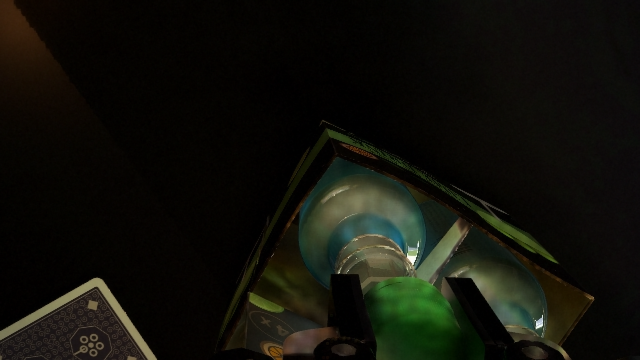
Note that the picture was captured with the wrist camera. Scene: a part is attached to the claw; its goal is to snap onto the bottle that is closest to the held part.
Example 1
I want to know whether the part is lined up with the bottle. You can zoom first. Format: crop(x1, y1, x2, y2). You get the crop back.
crop(270, 180, 450, 360)
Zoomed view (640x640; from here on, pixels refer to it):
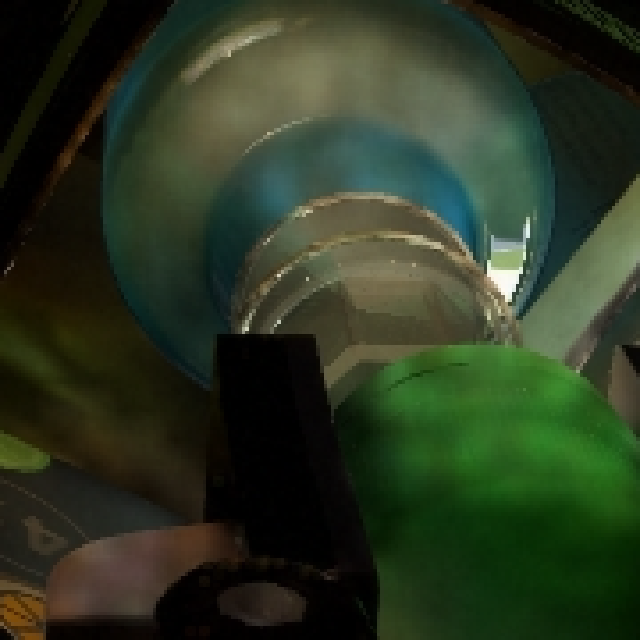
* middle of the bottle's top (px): (398, 462)
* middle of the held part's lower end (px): (468, 497)
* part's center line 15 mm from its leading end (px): (505, 609)
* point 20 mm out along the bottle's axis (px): (431, 582)
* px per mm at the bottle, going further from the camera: 12.0
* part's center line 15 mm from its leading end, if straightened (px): (500, 593)
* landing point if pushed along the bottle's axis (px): (450, 443)
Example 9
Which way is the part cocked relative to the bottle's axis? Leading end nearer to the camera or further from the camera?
nearer
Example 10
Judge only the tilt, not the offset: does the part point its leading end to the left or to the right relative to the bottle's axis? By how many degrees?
0°
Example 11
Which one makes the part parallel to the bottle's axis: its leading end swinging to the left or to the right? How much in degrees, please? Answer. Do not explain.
0°
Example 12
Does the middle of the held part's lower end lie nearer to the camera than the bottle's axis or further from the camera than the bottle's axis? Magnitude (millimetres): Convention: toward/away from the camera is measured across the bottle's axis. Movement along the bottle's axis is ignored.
nearer, 0.3 mm
